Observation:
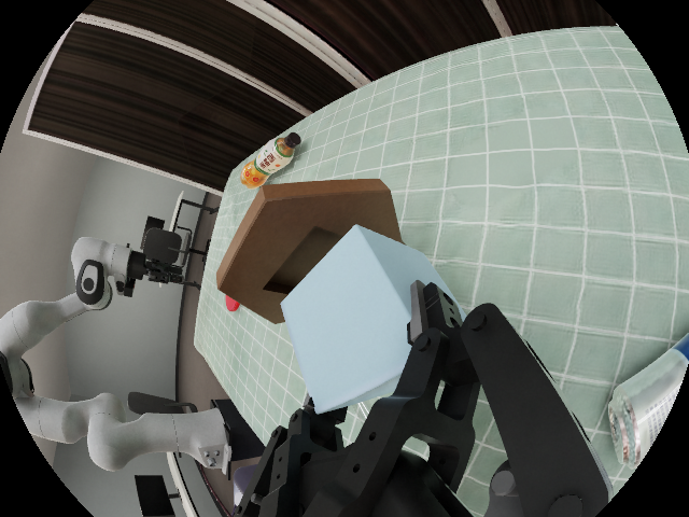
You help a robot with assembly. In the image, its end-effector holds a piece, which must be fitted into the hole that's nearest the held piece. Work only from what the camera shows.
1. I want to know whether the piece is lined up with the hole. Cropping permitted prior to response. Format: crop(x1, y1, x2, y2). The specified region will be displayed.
crop(80, 80, 470, 470)
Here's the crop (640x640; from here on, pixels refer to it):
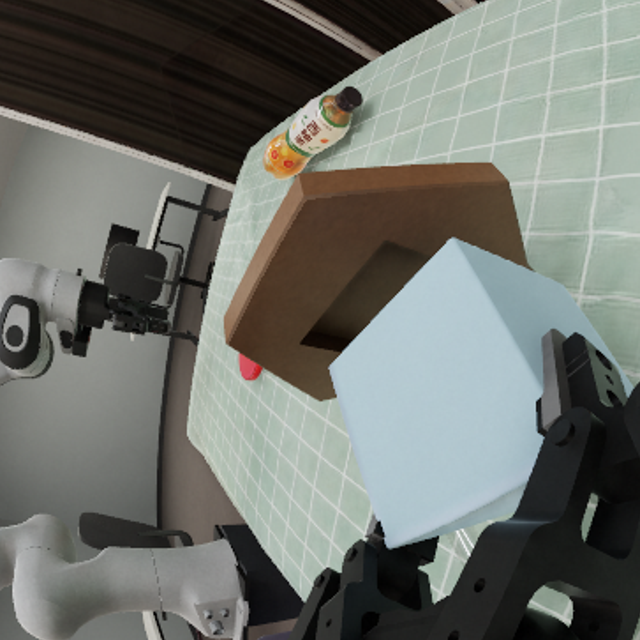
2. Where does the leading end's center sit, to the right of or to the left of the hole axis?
right
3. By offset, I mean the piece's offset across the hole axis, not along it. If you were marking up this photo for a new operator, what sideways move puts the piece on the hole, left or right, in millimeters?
Left, 18 mm
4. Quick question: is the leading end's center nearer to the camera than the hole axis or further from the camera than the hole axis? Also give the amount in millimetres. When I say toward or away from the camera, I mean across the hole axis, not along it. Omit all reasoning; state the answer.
nearer, 27 mm
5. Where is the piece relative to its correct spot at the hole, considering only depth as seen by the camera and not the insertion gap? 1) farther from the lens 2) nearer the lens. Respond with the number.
2
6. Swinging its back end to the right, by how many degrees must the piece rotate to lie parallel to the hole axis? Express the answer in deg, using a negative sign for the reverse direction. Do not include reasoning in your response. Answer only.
1
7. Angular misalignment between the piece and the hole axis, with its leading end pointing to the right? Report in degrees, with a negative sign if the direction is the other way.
1
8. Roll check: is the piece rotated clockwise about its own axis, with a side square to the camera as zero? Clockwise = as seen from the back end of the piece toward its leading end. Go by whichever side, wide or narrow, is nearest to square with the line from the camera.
no
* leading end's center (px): [449, 326]
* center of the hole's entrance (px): [395, 313]
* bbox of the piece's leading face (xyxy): [323, 229, 563, 381]
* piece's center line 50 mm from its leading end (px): [508, 444]
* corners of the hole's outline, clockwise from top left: [376, 236], [491, 279], [409, 364], [296, 349]
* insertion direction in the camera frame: [-0.37, -0.71, 0.60]
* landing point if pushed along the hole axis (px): [416, 262]
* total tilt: 2°
